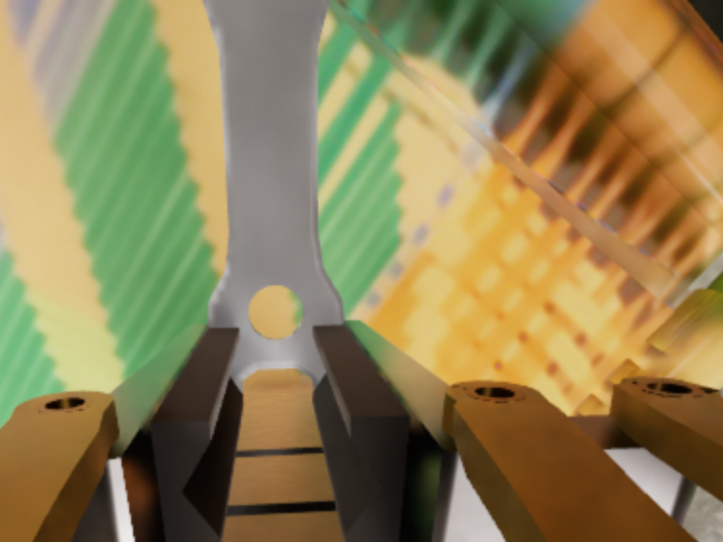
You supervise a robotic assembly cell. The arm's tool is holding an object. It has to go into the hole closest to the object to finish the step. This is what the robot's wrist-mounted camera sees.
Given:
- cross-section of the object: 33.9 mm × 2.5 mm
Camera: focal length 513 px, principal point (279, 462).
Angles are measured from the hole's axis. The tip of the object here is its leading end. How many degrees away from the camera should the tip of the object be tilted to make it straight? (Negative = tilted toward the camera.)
-4°
